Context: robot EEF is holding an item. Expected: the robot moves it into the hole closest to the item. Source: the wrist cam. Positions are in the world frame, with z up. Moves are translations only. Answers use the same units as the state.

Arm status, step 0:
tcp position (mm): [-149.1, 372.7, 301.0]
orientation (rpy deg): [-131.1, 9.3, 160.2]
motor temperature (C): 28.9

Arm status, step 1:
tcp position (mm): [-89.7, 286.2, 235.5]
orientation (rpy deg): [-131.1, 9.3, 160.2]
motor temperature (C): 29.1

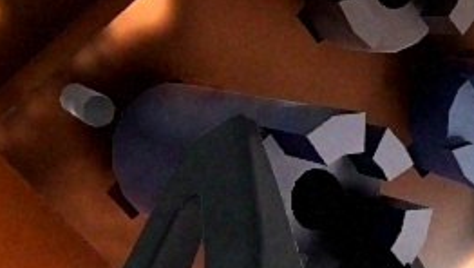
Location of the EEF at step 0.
[-149.1, 372.7, 301.0]
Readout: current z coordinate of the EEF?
235.5 mm
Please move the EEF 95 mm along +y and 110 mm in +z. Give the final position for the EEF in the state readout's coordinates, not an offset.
[-89.7, 381.2, 345.5]
